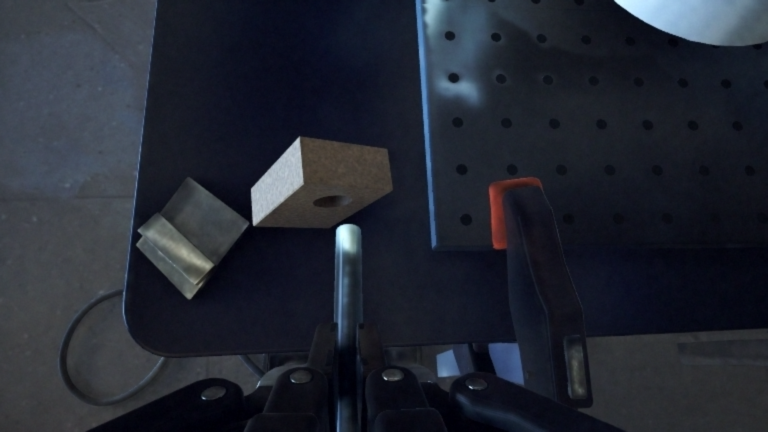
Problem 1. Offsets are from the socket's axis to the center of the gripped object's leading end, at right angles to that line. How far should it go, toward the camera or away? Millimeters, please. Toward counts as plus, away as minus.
+2 mm

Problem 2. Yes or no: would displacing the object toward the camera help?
Yes

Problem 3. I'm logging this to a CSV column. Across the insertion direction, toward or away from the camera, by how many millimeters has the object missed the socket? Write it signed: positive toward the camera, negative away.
-2

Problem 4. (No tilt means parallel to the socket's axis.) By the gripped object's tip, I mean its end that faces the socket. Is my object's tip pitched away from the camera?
Yes.

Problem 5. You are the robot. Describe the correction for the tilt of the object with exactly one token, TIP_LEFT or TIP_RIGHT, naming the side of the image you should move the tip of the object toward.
TIP_LEFT

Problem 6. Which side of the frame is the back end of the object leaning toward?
Left

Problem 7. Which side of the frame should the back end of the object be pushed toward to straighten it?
Right

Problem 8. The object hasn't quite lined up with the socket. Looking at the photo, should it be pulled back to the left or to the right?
It should be pulled back to the left.

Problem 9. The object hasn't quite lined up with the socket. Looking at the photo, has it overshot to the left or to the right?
It has overshot to the right.

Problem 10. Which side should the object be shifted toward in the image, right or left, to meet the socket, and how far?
Left, 5 mm
